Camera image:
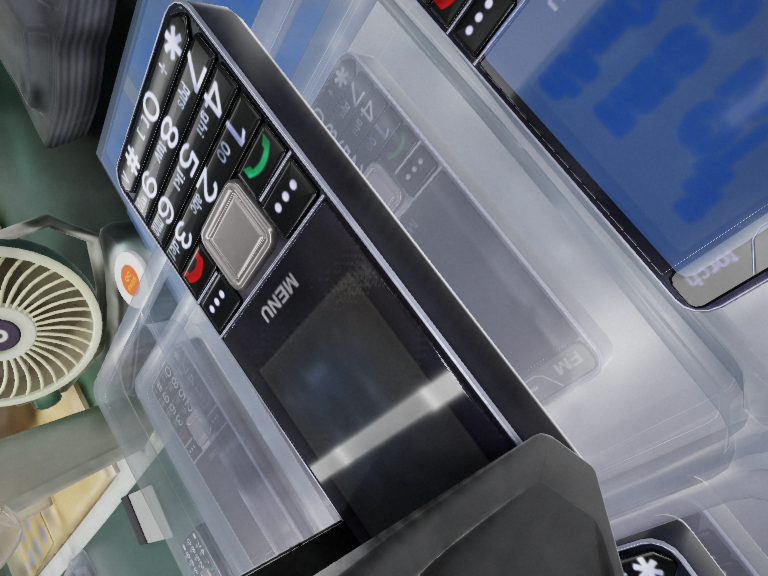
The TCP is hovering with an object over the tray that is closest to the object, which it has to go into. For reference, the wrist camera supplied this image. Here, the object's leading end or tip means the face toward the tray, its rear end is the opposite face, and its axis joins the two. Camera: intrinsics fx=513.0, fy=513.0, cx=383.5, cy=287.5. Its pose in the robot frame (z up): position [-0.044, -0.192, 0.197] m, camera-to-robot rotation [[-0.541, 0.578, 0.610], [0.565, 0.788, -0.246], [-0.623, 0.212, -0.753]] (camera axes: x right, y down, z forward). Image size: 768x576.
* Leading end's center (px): [339, 293]
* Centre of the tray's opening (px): [398, 270]
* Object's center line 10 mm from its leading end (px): [306, 307]
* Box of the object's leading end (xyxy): [167, 4, 611, 552]
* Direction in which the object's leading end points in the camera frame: [0.59, -0.28, 0.76]
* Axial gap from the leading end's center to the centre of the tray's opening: 25.6 mm
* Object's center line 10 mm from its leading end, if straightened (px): [304, 304]
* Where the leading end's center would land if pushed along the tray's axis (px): [408, 271]
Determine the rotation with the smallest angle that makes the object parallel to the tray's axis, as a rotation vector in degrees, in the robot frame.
[4, -1, 0]
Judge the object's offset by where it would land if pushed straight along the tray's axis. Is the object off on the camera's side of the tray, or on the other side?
the camera's side
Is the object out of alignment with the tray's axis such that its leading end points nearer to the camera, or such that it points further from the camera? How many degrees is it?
1 degree further
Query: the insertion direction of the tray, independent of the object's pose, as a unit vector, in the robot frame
[0.00, 0.00, -1.00]
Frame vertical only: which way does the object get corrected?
Toward the top
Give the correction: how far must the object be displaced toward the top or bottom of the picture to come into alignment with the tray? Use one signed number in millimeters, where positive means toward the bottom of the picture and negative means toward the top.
-0.9 mm
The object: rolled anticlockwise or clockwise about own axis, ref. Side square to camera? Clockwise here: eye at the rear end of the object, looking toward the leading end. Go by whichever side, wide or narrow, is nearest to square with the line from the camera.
Anticlockwise
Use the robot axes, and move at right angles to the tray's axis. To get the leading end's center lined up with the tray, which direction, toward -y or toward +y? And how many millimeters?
2.2 mm -y
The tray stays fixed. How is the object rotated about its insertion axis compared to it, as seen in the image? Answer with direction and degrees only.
clockwise 2 degrees
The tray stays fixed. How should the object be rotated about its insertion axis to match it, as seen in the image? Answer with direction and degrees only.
counterclockwise 2 degrees
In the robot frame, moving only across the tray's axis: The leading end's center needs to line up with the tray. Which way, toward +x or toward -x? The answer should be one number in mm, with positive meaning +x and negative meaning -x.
+2.6
